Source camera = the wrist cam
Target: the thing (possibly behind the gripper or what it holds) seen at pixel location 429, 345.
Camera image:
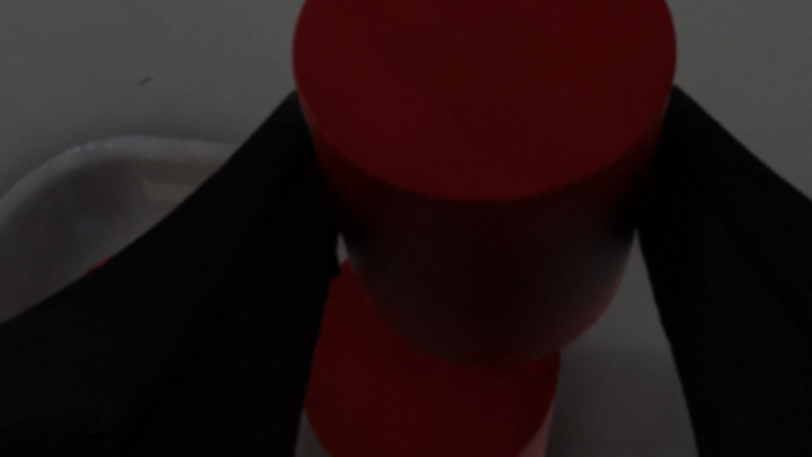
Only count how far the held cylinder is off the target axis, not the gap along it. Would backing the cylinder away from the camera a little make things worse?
Yes
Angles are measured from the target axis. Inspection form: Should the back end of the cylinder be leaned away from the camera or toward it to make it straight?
The back end should be leaned 2° toward the camera.
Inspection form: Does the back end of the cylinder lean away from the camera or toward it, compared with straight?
The back end leans 2° away from the camera.
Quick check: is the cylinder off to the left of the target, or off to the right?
It's off to the right.
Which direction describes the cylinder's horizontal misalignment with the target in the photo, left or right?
Right
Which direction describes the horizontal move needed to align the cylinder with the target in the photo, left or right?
Left
